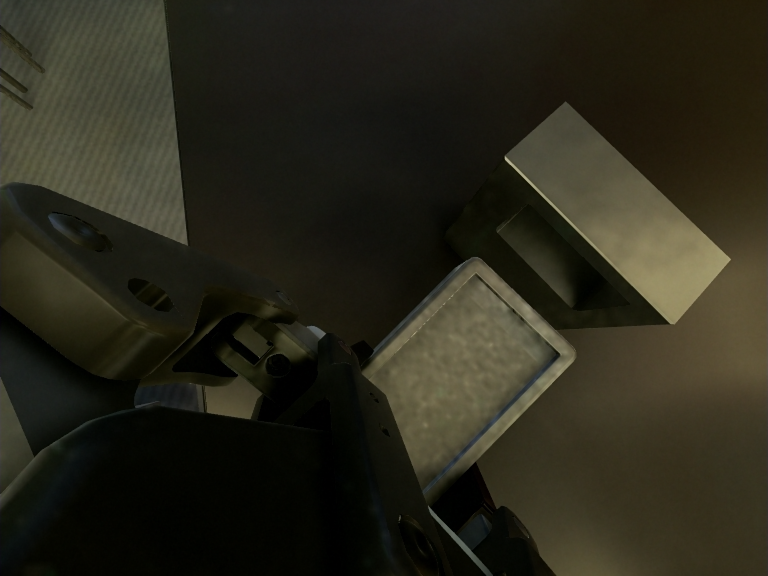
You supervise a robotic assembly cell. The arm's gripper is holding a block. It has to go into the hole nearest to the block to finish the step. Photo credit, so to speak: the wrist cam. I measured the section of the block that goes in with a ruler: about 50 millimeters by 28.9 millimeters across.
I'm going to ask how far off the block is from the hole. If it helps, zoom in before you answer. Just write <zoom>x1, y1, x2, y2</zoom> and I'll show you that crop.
<zoom>300, 140, 670, 510</zoom>
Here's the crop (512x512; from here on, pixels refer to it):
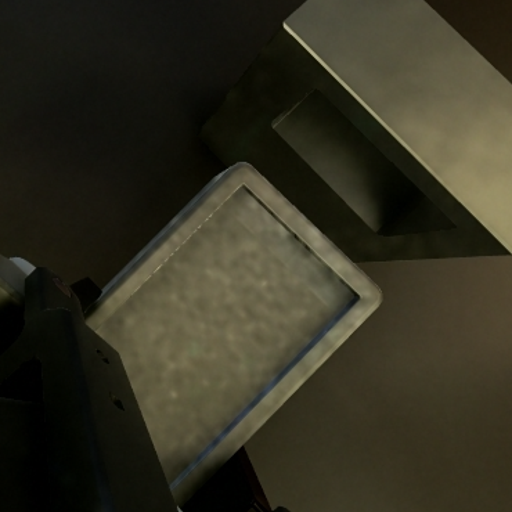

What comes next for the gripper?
Swing the block's back end 8 deg to the near side, pivoting on its leading end. Shift the block 2.9 mm to the far side. Then slide it straight in.

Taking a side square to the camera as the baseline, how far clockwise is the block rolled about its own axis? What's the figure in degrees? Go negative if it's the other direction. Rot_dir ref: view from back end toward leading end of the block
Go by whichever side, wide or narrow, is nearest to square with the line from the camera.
13
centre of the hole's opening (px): (351, 169)
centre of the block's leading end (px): (295, 224)
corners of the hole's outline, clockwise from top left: (268, 124), (315, 84), (458, 227), (380, 238)
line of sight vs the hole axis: 58 deg
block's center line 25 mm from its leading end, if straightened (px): (233, 286)
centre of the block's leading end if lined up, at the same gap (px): (292, 228)
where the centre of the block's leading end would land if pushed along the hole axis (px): (355, 164)
